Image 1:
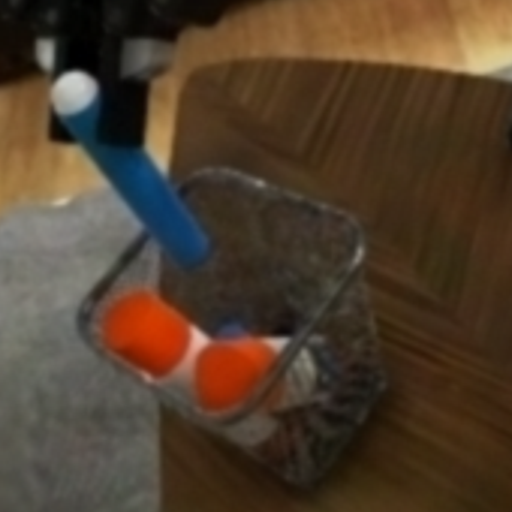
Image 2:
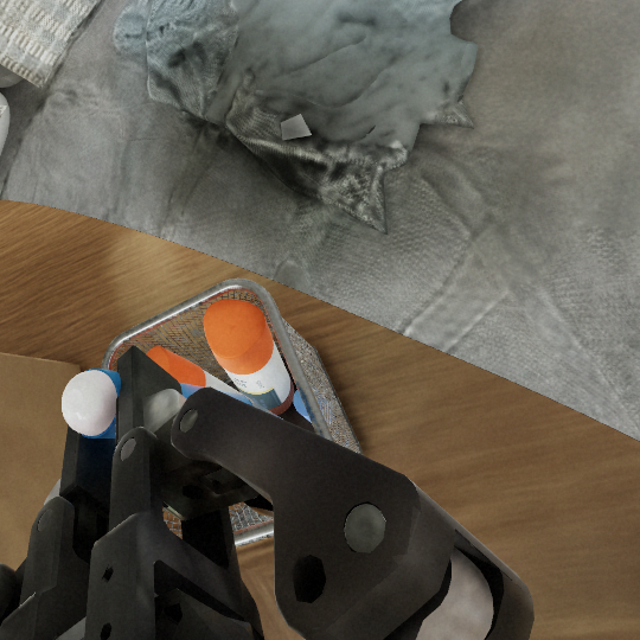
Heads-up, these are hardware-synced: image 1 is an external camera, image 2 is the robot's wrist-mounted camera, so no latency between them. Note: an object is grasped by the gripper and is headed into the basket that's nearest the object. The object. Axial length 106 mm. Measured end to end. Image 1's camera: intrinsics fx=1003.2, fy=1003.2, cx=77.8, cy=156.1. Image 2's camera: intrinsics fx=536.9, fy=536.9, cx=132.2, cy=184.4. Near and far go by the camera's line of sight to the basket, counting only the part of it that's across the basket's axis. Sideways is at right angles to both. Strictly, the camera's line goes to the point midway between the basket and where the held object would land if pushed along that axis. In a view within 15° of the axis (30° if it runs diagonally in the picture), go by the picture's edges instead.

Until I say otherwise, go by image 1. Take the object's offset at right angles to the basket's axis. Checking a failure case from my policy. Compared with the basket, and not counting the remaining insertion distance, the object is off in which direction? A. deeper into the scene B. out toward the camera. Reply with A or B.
A
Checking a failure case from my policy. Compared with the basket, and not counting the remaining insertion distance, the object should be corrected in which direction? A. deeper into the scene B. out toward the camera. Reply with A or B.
B
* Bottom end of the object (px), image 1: (189, 251)
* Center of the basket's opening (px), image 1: (211, 281)
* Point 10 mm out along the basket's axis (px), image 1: (201, 267)
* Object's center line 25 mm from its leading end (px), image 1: (164, 216)
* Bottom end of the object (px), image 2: (236, 415)
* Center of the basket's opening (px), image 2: (202, 412)
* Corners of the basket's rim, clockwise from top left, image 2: (101, 352), (251, 276), (345, 499), (149, 560)
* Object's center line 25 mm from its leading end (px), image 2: (209, 412)
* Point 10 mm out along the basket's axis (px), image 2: (191, 412)
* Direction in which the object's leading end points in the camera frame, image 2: [0.56, 0.36, 0.75]
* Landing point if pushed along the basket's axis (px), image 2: (238, 415)
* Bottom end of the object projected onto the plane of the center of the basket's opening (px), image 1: (192, 255)
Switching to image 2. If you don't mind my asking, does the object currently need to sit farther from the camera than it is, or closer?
farther
